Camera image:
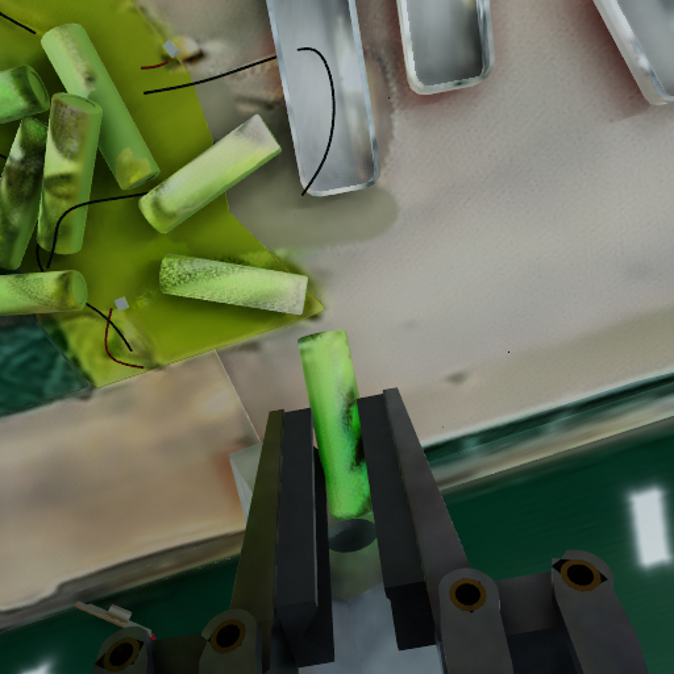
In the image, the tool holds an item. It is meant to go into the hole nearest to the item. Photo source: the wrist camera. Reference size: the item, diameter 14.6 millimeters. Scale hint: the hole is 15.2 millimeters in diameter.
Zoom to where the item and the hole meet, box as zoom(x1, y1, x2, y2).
zoom(250, 350, 510, 610)
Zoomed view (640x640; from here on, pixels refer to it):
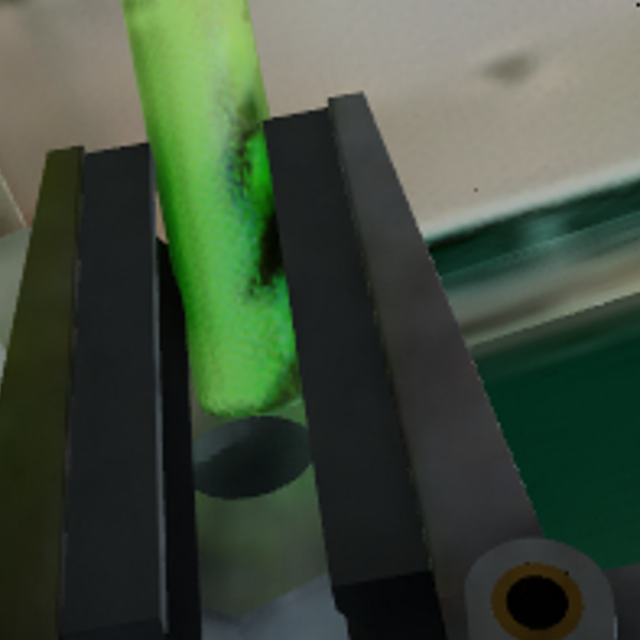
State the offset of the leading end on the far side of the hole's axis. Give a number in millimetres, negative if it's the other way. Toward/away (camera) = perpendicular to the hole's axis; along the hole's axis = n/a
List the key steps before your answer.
Leading end at [262, 400], hole at [248, 455]
Gap along the axis ≈ 4.0 mm
Pushed straight in, it lands at [268, 429]
Its miss has a component of 21.4 px further from the camera
Scale that way ≈ 5.06 px/mm
Offset = 21.4 / 5.06 = 4.2 mm
Answer: 4.2
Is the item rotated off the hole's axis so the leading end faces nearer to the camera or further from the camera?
nearer
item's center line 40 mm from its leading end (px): [195, 59]
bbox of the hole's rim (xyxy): [182, 416, 314, 499]
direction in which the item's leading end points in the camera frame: [0.19, 0.98, -0.07]
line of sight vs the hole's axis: 56 deg
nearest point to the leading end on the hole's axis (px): [242, 425]
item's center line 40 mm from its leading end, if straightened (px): [196, 78]
